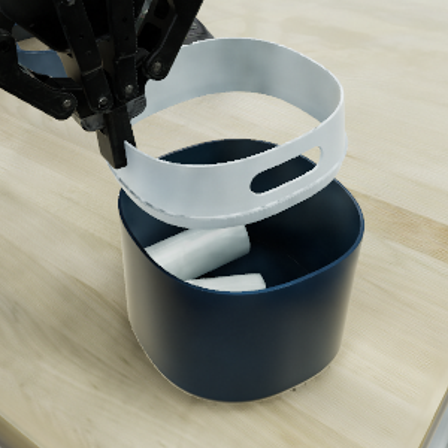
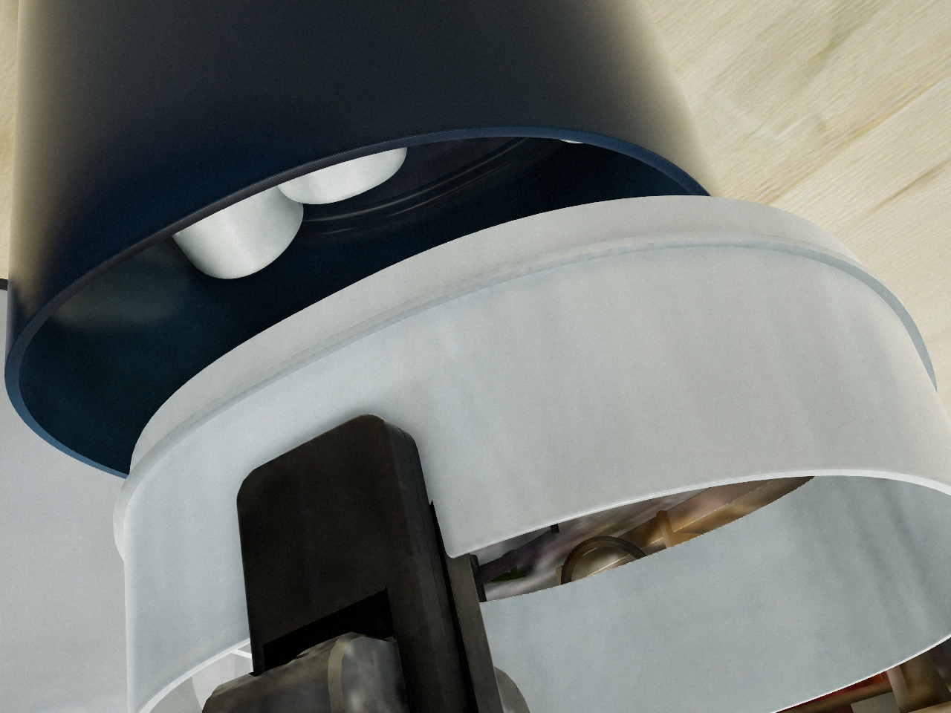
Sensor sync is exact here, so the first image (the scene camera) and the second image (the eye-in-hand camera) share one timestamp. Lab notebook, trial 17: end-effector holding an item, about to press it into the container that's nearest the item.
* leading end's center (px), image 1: (221, 150)
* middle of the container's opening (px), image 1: (237, 204)
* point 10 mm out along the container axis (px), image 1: (237, 191)
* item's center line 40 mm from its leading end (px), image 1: (216, 93)
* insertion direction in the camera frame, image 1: [0.04, 0.85, 0.53]
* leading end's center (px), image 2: (534, 460)
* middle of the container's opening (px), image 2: (408, 373)
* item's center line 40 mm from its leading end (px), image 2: (588, 679)
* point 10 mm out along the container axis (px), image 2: (417, 419)
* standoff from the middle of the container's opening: 26 mm
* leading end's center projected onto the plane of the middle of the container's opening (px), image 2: (503, 337)
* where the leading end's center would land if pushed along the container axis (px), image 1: (220, 185)

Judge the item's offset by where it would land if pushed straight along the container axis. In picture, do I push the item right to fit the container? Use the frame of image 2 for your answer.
No

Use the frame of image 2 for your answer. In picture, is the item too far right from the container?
Yes

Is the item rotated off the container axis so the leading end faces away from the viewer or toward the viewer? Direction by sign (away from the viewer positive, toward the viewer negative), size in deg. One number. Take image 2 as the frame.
5.9

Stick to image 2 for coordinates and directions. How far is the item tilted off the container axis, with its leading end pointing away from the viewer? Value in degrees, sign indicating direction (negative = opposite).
5.9

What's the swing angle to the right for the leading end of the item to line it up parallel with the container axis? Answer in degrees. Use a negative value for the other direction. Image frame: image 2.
-0.3

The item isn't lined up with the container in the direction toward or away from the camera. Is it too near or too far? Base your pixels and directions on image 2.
Too near

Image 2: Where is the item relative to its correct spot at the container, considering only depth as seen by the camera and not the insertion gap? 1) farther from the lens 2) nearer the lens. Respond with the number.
2

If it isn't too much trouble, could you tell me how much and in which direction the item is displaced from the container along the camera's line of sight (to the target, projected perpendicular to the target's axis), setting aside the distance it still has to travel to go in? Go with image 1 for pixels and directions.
18 mm away from the camera
